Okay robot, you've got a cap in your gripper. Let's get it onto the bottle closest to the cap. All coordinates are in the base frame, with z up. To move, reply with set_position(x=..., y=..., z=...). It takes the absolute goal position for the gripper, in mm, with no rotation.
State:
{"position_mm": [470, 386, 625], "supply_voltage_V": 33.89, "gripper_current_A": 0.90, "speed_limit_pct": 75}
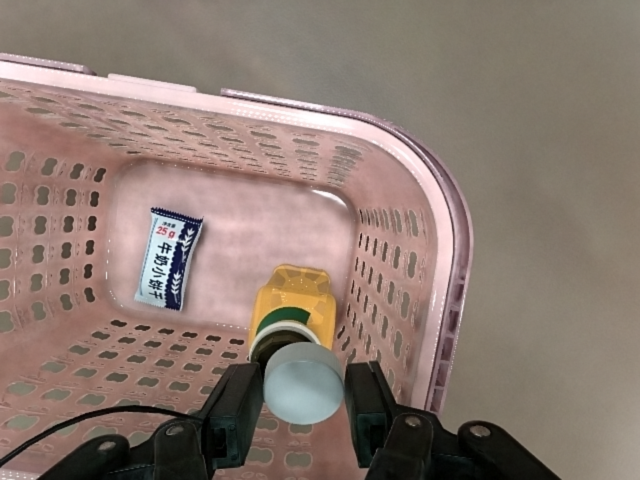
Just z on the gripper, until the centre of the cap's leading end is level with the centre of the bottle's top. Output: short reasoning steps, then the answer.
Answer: Now at [470, 386, 625]
Move by [0, 0, -6]
x: 470 + 0 = 470
y: 386 + 0 = 386
z: 625 - 6 = 619
Answer: set_position(x=470, y=386, z=619)
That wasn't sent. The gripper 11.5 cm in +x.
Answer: set_position(x=585, y=386, z=625)
